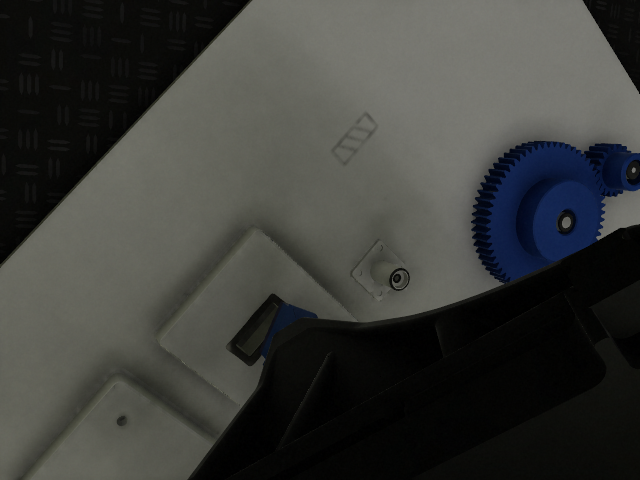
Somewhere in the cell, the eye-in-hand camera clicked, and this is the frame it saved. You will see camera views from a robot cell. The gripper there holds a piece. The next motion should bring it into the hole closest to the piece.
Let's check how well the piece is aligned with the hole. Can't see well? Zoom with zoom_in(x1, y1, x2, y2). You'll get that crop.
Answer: zoom_in(210, 250, 340, 380)
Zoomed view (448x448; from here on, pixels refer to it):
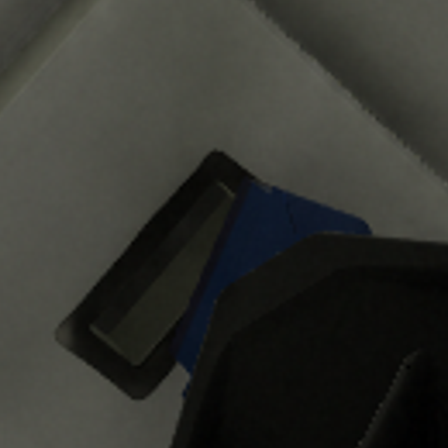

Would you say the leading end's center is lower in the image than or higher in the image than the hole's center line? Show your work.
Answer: Leading end at (235, 273), hole at (178, 274)
Gap along the axis ≈ 9.4 mm
Pushed straight in, it lands at (202, 245)
Its miss has a component of 25.6 px up in the image
Scale that way ≈ 9.61 px/mm
Offset = 25.6 / 9.61 = 2.7 mm
Final answer: Higher

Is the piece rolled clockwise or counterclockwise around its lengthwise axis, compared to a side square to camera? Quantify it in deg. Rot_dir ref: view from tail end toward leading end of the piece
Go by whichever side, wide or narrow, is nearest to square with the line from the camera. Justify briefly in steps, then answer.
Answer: Across its leading end, its midline runs from (197, 360) to (273, 185)
Square to the camera, that would run from (170, 345) to (299, 202)
So it's rolled about 21° counterclockwise
Final answer: 21 degrees counterclockwise

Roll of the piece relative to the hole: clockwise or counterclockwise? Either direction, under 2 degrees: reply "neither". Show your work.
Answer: Across its leading end, its midline runs from (197, 360) to (273, 185)
Matched to the hole, that would run from (171, 347) to (297, 200)
So it's rolled about 19° counterclockwise
Final answer: Counterclockwise

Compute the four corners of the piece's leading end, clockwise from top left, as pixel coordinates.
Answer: (244, 175), (301, 196), (226, 369), (167, 351)

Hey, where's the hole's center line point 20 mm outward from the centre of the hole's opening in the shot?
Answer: (249, 338)

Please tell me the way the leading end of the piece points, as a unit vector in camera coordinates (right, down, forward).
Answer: [-0.40, -0.19, 0.89]
